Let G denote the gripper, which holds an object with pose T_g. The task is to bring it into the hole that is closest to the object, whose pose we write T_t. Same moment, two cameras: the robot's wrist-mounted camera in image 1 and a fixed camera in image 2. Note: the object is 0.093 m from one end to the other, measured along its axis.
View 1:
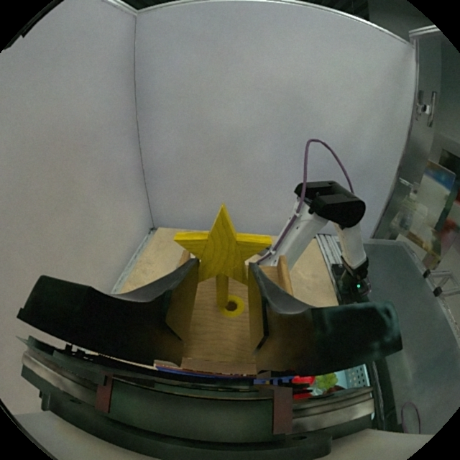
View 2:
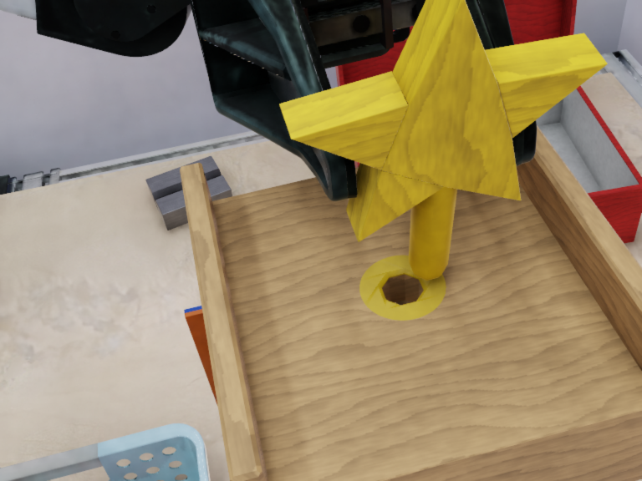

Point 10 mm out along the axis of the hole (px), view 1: (231, 299)
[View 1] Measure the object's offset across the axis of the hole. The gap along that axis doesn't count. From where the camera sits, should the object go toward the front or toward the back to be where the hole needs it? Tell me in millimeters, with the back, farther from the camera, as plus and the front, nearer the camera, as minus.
+1 mm
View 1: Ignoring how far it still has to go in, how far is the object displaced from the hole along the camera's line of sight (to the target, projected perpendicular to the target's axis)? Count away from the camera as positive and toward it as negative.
-1 mm
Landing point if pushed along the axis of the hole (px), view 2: (427, 276)
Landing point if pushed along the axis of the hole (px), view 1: (222, 306)
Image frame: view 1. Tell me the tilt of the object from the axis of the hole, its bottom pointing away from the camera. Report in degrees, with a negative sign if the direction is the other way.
-8
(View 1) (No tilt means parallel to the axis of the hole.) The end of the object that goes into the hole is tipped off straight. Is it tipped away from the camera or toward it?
toward
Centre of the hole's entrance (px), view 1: (231, 305)
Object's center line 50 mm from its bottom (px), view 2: (438, 143)
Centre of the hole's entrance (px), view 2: (402, 286)
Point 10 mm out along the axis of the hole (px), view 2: (401, 262)
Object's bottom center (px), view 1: (222, 304)
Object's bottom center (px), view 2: (427, 268)
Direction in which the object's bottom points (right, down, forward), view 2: [0.06, 0.59, 0.80]
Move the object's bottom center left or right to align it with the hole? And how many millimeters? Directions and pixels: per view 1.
Right, 8 mm
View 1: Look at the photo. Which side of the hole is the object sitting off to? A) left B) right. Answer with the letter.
A
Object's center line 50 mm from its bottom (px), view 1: (222, 259)
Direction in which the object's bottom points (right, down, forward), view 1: [-0.02, 0.89, 0.46]
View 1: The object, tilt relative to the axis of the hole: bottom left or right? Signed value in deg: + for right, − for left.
0
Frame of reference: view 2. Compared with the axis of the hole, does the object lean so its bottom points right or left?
Left
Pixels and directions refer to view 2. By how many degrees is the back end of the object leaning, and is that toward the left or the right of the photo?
3°, toward the right.
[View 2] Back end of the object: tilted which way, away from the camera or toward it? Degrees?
Toward the camera, 8°
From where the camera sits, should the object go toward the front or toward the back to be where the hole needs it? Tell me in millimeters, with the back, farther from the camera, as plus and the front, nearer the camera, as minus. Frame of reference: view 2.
-4 mm
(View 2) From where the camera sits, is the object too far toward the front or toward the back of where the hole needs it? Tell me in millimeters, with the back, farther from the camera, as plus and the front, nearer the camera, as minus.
+4 mm
